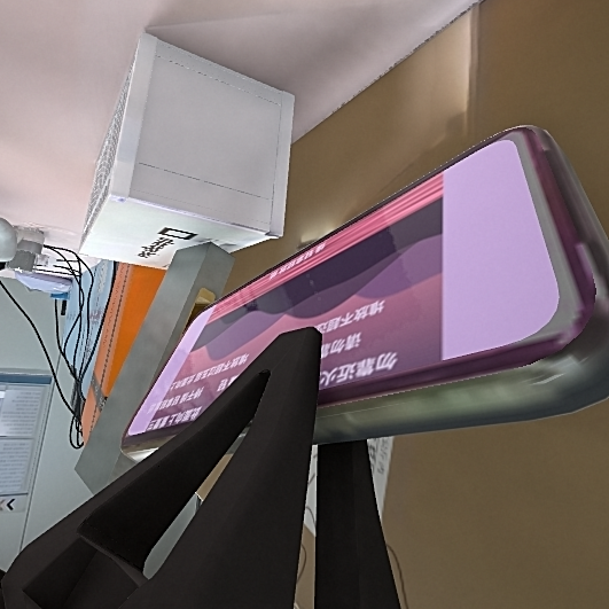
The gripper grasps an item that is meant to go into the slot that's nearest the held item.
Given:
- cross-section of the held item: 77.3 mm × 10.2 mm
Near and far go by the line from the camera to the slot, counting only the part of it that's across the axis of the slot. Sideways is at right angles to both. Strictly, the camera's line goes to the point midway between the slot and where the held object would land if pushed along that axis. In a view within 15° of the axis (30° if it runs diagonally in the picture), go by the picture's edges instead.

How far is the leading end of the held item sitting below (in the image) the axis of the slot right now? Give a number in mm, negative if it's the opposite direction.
11.9
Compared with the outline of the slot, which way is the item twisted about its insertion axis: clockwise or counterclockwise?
It's twisted clockwise.
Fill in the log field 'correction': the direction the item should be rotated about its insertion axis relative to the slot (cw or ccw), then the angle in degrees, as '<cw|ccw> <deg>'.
ccw 16
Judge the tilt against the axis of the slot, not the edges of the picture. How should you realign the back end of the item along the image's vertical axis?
Tilt it down
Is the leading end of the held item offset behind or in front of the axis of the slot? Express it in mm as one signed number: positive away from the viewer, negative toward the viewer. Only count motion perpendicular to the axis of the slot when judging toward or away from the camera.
-28.1
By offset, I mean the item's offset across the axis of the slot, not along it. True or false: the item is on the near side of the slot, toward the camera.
True
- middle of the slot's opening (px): (181, 358)
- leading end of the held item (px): (165, 378)
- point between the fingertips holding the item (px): (317, 346)
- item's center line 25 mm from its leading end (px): (193, 367)
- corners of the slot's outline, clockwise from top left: (198, 295), (212, 302), (161, 428), (145, 422)
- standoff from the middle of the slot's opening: 43.5 mm
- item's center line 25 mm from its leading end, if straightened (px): (191, 387)
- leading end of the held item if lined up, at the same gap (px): (220, 366)
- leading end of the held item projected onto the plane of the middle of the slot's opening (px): (132, 367)
